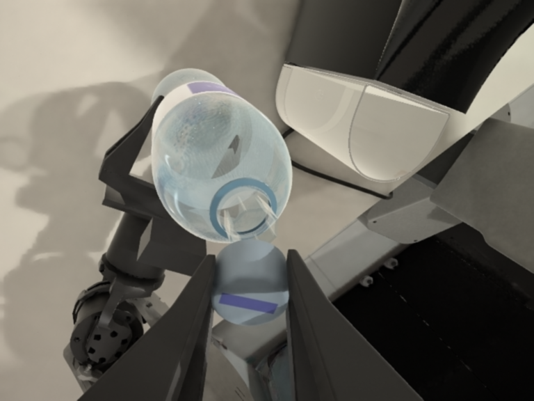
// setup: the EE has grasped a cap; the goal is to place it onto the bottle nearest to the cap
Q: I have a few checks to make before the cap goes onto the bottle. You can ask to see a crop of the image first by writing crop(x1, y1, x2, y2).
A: crop(140, 190, 310, 360)
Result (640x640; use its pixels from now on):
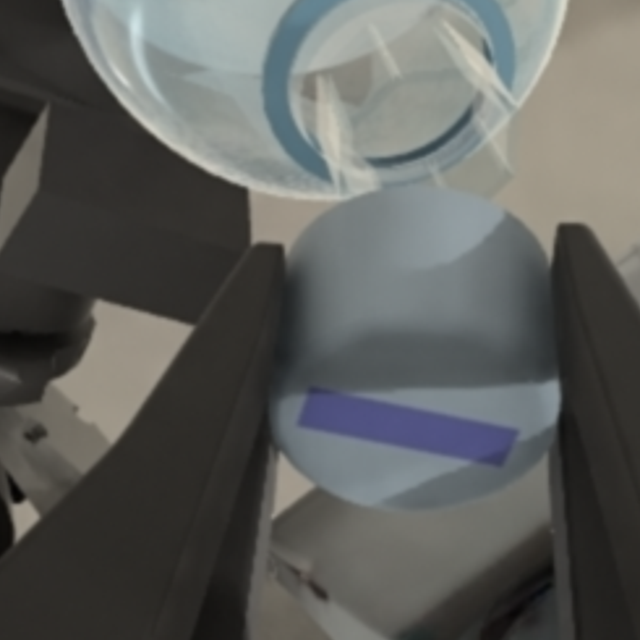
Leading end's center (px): [417, 291]
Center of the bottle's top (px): [430, 153]
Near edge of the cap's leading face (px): [368, 191]
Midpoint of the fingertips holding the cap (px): [418, 274]
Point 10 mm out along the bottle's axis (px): [454, 200]
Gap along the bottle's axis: 15.5 mm
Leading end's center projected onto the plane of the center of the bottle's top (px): [384, 211]
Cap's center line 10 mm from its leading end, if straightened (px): [442, 352]
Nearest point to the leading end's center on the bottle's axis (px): [469, 228]
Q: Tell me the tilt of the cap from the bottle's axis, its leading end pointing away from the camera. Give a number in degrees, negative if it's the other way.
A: -1
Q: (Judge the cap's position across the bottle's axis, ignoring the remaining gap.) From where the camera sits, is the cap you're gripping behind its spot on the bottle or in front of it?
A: Behind
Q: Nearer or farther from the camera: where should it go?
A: nearer
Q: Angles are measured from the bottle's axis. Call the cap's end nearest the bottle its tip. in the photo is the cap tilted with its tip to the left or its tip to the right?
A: right
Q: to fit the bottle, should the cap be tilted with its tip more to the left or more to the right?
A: left
